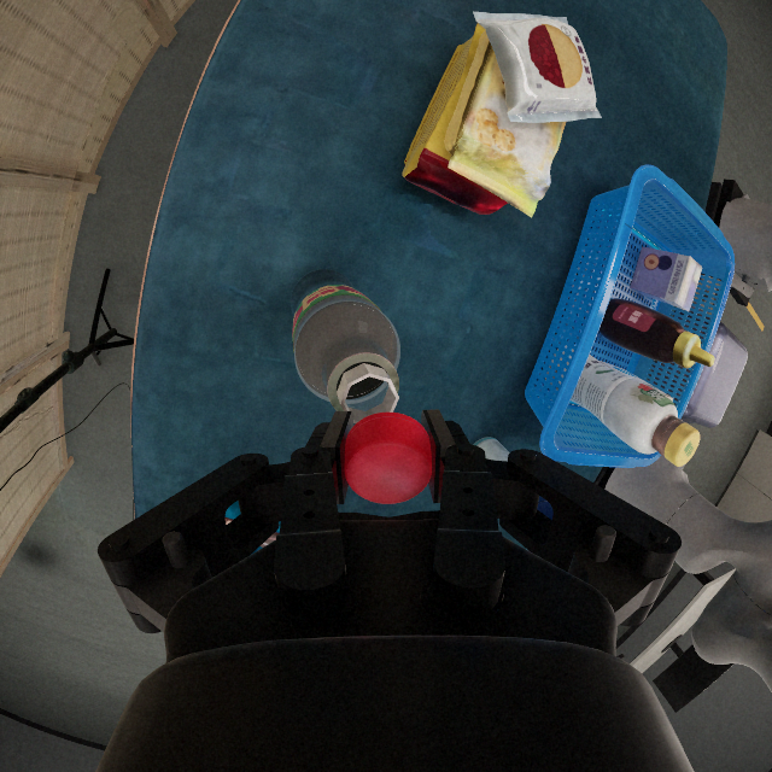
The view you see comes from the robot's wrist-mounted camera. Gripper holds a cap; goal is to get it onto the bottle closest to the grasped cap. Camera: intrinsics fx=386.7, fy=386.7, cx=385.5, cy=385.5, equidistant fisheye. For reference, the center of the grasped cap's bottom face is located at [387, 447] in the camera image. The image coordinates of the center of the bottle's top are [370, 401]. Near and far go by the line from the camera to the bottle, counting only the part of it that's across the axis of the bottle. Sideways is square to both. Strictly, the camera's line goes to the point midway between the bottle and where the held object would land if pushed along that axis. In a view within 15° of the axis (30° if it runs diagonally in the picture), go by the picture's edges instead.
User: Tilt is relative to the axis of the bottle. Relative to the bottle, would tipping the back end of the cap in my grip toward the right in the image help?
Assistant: Yes
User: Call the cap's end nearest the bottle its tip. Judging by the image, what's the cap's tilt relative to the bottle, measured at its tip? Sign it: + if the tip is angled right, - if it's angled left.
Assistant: 14.2°
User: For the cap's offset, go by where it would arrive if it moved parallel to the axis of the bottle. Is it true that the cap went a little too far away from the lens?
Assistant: Yes
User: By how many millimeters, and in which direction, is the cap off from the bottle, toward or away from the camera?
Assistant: 4.6 mm away from the camera
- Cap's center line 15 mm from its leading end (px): [388, 474]
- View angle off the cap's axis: 37.7°
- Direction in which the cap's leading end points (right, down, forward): [-0.01, -0.48, 0.88]
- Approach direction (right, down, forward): [-0.24, -0.39, 0.89]
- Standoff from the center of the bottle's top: 29.1 mm
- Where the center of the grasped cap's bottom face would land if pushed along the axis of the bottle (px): [371, 410]
